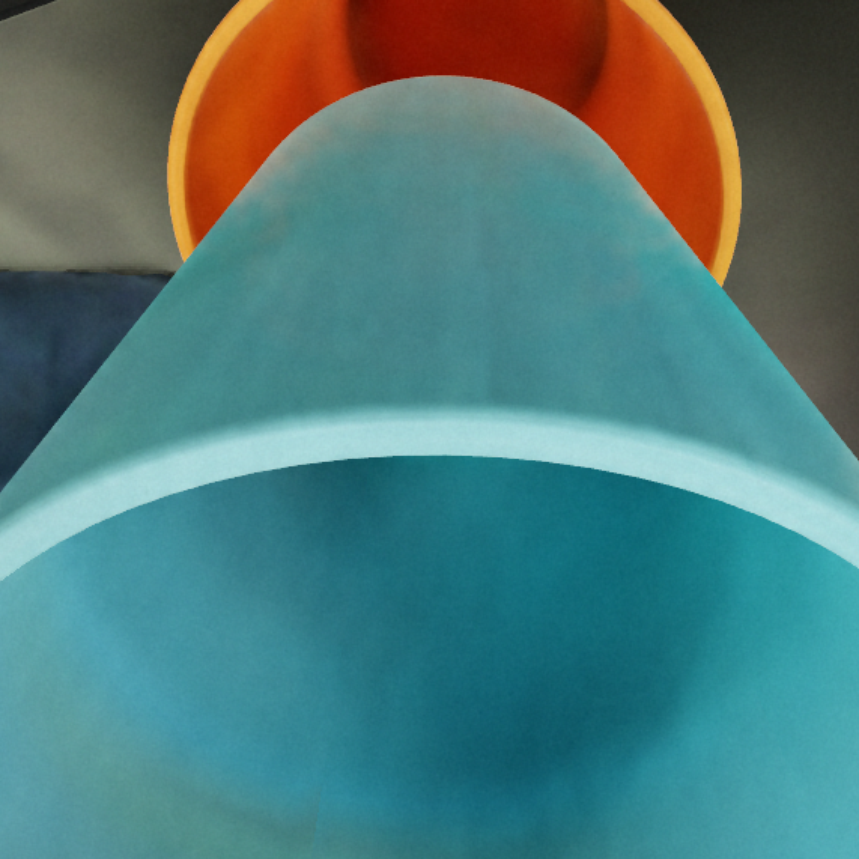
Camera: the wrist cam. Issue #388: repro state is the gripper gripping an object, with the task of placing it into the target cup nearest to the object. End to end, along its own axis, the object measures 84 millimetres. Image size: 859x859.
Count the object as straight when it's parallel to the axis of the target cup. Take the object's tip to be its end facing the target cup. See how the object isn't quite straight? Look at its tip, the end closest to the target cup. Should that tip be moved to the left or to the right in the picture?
Right
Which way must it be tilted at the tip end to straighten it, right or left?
right
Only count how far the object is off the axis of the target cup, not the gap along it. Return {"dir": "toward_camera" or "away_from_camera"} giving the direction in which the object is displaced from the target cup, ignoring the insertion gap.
{"dir": "away_from_camera"}
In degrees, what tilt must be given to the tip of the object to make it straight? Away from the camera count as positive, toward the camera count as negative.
-2°
